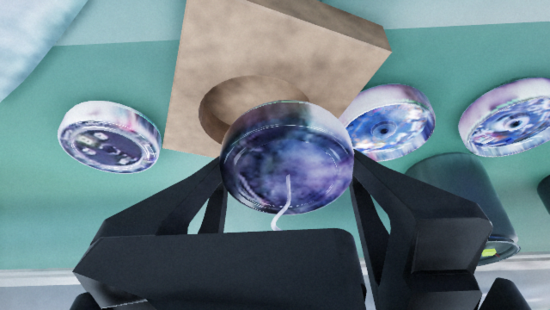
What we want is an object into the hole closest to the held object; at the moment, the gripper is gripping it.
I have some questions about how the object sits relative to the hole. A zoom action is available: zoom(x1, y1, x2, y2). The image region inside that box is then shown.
zoom(120, 0, 410, 290)
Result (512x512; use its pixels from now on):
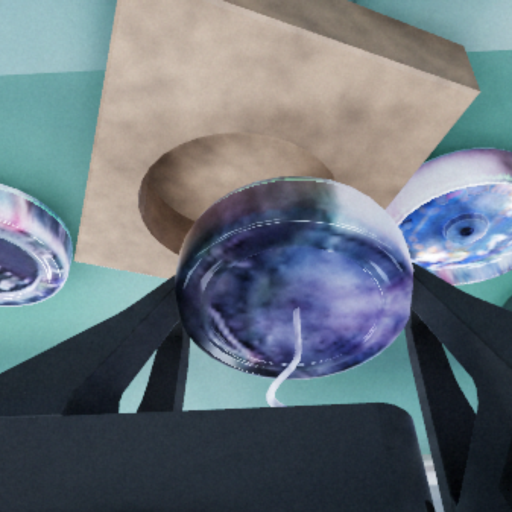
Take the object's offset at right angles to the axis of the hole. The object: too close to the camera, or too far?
Too close
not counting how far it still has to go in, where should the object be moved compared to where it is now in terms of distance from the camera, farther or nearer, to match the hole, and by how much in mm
farther, 11.7 mm
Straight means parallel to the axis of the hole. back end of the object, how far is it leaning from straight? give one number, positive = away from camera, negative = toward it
-11.2°
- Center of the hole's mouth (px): (240, 211)
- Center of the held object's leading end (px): (292, 266)
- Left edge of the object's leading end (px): (184, 267)
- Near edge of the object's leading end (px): (296, 174)
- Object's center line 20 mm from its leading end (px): (295, 319)
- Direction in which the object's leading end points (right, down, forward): [0.00, -0.69, 0.73]
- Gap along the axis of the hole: 31.7 mm
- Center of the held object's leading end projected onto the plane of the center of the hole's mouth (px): (288, 186)
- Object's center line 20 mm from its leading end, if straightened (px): (295, 328)
